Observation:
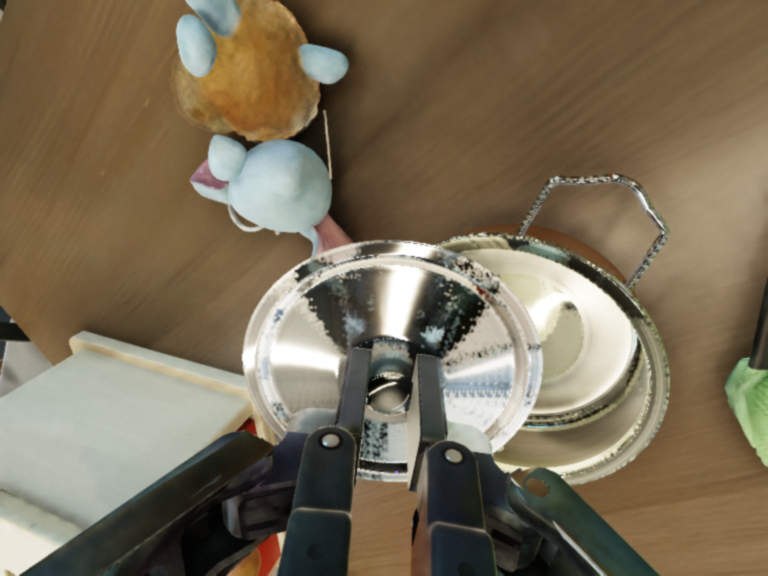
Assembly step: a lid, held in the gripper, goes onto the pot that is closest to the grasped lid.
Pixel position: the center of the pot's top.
(500, 373)

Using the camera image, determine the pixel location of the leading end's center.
(391, 374)

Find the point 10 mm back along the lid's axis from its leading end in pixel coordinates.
(389, 393)

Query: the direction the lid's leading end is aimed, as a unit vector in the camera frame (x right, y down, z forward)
[0.05, -0.47, 0.88]

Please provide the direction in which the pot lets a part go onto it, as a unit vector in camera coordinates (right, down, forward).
[0.41, -0.42, 0.81]

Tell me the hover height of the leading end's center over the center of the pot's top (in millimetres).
16.9 mm

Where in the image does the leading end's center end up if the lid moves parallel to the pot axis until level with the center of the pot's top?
(409, 347)

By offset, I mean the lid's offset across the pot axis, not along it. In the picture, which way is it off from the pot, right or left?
left

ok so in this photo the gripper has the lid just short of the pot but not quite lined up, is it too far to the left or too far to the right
too far to the left
